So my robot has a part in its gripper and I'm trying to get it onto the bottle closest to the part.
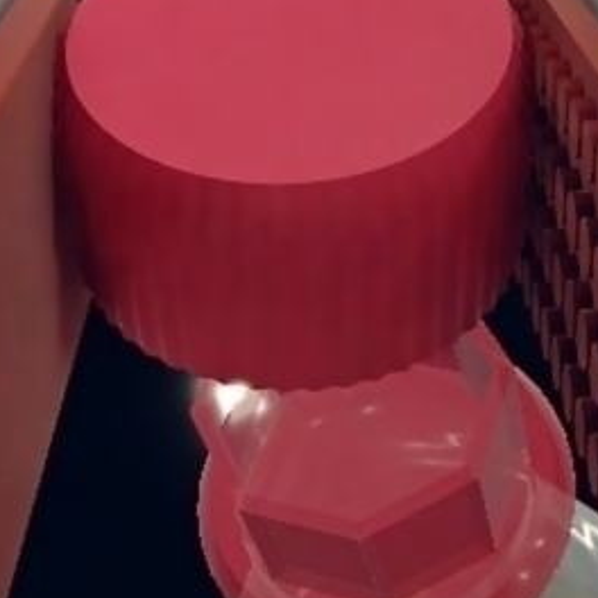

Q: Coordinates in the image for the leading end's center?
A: (298, 217)

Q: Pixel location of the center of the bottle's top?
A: (349, 390)

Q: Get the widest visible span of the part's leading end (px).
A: 449

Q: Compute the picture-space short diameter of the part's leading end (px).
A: 317

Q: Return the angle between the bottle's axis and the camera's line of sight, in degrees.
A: 32

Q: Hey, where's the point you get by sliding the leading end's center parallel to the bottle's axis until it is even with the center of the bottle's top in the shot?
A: (347, 364)

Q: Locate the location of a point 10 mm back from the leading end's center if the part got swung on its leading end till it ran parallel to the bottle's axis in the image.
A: (266, 122)

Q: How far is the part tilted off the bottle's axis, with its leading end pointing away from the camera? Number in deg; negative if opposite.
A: -5

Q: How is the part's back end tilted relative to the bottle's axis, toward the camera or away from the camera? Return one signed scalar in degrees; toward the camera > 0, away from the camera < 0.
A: -5

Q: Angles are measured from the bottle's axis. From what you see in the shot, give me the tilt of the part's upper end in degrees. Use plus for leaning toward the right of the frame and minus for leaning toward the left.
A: 11°

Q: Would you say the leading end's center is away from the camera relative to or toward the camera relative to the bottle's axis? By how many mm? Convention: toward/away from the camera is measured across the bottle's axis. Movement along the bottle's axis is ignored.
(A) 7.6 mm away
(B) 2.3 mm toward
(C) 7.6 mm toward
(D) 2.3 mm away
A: D

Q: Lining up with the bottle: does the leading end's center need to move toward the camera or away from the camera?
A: Toward
